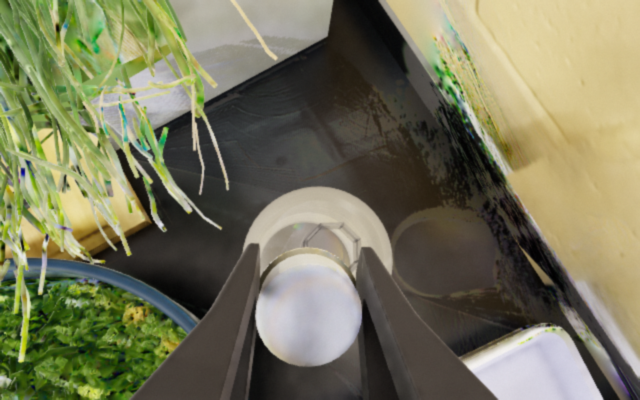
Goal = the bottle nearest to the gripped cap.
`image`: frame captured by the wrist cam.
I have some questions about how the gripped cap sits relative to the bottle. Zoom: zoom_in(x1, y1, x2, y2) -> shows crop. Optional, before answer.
zoom_in(140, 110, 430, 400)
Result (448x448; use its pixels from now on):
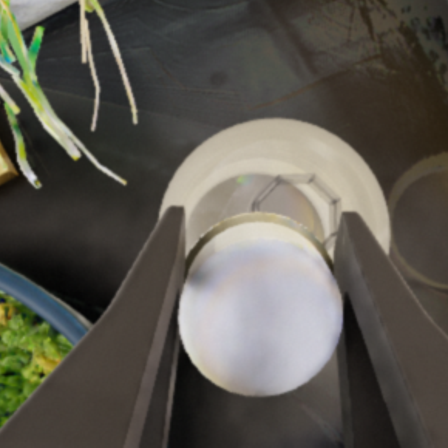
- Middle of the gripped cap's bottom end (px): (258, 291)
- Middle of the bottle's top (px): (298, 217)
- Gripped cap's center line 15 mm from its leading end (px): (260, 313)
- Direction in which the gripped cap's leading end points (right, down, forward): [-0.06, -0.04, 1.00]
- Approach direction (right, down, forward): [-0.07, 0.18, 0.98]
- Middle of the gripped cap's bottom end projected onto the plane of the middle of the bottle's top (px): (251, 284)
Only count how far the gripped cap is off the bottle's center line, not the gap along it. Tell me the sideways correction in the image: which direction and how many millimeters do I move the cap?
Right, 13 mm
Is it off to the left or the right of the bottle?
left
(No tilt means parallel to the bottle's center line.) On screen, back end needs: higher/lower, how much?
Higher, 12°
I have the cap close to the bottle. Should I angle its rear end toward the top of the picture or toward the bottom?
Top
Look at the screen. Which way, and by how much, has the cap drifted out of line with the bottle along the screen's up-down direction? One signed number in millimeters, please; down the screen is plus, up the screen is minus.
+18 mm
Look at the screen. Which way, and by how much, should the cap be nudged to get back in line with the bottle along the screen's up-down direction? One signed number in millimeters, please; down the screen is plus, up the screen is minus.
-18 mm
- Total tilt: 12 deg
